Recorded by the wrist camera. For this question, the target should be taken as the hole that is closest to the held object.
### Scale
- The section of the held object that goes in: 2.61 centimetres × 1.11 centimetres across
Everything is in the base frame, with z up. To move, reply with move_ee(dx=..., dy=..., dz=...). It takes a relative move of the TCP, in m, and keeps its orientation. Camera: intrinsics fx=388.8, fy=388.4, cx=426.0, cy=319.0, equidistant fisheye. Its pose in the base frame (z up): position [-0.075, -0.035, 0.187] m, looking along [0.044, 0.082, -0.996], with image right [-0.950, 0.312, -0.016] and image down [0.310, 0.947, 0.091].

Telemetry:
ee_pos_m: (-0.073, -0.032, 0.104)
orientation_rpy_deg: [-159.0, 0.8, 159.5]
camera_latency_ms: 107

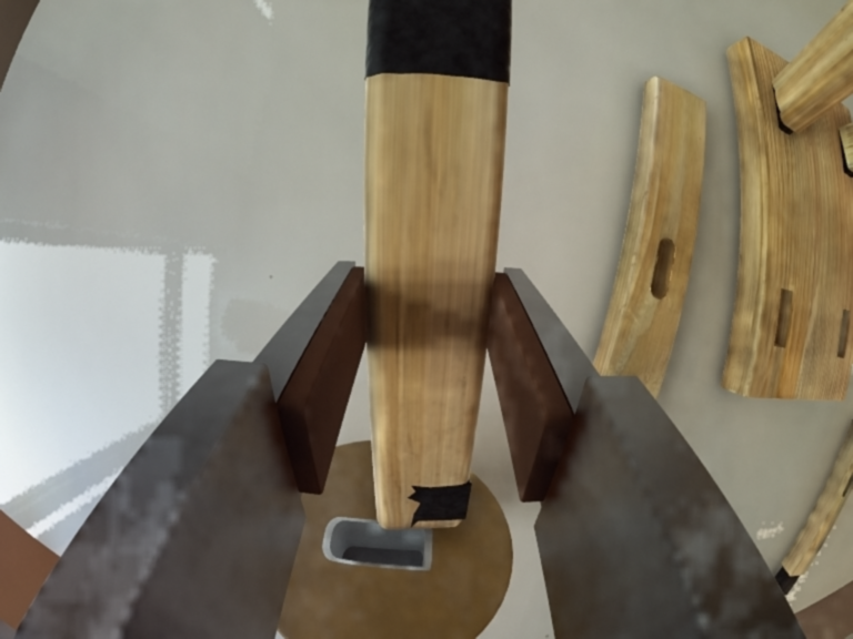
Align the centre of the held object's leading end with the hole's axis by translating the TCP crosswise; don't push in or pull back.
move_ee(dx=0.013, dy=-0.001, dz=0.006)
